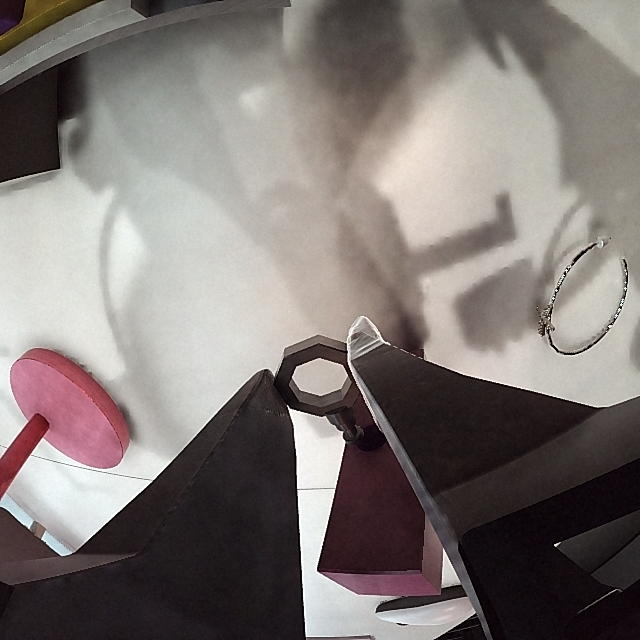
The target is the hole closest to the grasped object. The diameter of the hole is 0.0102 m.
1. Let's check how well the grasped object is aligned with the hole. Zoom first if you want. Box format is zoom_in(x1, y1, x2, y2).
zoom_in(280, 370, 420, 510)
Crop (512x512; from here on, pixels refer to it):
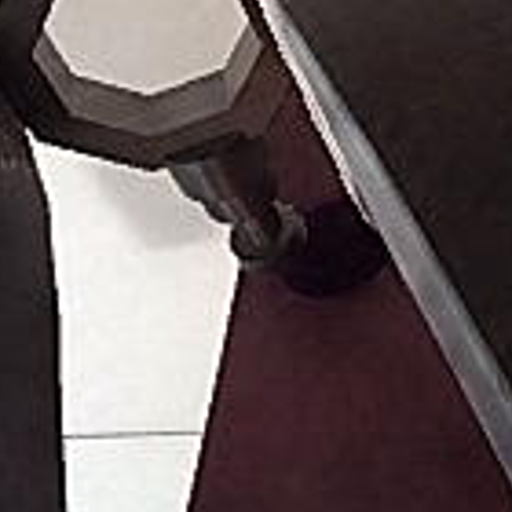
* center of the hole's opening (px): (335, 246)
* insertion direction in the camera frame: [0.43, 0.80, 0.42]

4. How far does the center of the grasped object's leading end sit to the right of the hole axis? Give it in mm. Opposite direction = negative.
-4.3

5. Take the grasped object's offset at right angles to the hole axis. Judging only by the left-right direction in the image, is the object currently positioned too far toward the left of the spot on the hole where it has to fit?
Yes
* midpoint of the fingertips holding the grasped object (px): (140, 6)
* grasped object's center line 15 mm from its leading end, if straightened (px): (207, 140)
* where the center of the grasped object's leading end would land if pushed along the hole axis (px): (291, 275)
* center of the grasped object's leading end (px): (282, 261)
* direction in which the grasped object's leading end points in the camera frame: [0.41, 0.81, 0.42]
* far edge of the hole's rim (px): (312, 209)
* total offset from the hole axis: 4.3 mm
